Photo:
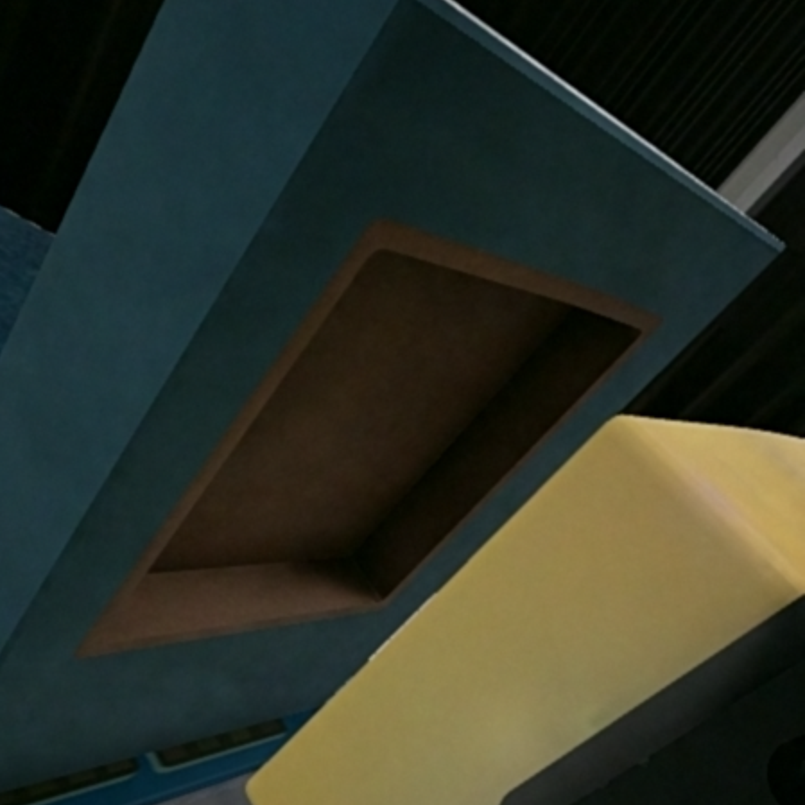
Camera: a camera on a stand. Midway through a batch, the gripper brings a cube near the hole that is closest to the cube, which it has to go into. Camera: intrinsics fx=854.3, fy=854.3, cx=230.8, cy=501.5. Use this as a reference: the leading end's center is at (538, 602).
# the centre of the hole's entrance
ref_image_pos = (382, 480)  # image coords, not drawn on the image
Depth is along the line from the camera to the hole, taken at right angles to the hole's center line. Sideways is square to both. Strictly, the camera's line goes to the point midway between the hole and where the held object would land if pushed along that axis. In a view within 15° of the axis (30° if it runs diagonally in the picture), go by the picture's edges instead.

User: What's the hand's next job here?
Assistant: Shift the cube 6.9 mm left and 3.0 mm away from the camera. Then guide it straight in.
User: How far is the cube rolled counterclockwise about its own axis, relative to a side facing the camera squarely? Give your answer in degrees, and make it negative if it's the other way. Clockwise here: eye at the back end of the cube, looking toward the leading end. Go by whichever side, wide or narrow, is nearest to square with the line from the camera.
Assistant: +25
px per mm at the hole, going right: 6.1
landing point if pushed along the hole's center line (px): (411, 448)
